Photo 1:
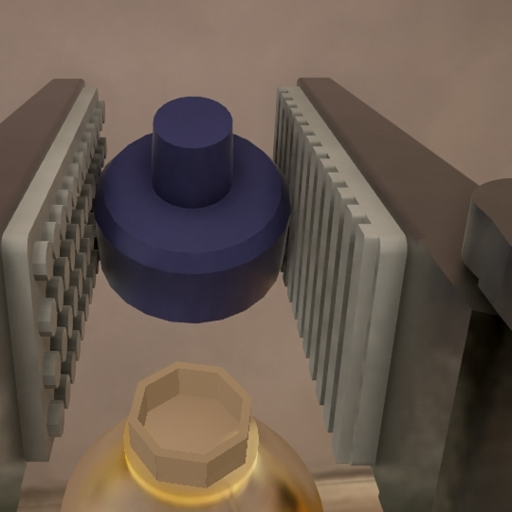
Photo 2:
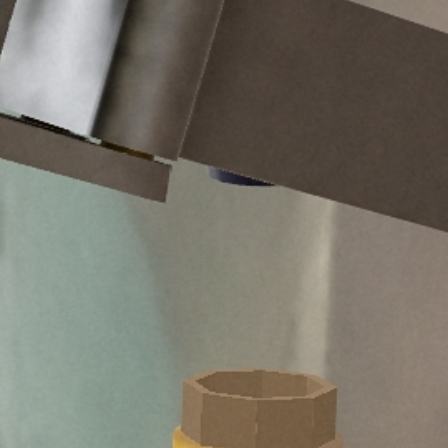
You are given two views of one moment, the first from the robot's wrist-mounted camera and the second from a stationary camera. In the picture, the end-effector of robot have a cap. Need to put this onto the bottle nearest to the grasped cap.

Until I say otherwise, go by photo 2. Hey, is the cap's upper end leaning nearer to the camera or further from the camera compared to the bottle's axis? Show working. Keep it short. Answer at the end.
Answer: Leading end at (303, 161)
10 mm back along its center line: (296, 85)
If it were straight, that would be at (307, 84)
The difference has a component of 0.8 px nearer to the camera
At about 0.85 px/mm, that's 0.8 / 0.85 = 0.9 mm
Its upper end leans asin(0.9 / 10) = 5° that way, so its leading end points further from the camera
So: Nearer
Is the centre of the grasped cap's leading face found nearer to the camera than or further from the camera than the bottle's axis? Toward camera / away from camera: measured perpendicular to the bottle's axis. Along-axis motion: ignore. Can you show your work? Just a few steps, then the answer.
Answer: Photo 2: leading end at (303, 161), bottle at (260, 383)
Photo 1: leading end at (190, 247), bottle at (191, 408)
Let g be the gap along the axis, d the offset away from photo 2's camera, and s the offset to the right in photo 2
s ≈ 4.4 mm
In photo 2 it looks 28.7 mm out along the axis: 0.98 g + 0.21 d = 28.7
In photo 1 it looks 0.0 mm across the axis (right is positive): -0.86 d + 0.5 s = 0.0
Solving: g = 28.7 mm, d = 2.6 mm
So: Further
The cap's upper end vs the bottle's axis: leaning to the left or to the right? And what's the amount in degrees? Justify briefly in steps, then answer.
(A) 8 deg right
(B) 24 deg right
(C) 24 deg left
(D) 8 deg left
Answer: Leading end at (303, 161)
10 mm back along its center line: (296, 85)
If it were straight, that would be at (307, 84)
The difference has a component of 10.8 px to the left
At about 7.83 px/mm, that's 10.8 / 7.83 = 1.4 mm
Its upper end leans asin(1.4 / 10) = 8° that way, so its leading end points to the right
So: D
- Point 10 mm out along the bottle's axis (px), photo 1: (191, 367)
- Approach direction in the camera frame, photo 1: [0.04, 0.76, 0.65]
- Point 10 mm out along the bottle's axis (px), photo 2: (263, 307)
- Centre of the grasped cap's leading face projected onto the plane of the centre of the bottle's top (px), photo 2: (294, 381)
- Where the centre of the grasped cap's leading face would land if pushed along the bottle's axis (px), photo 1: (191, 383)
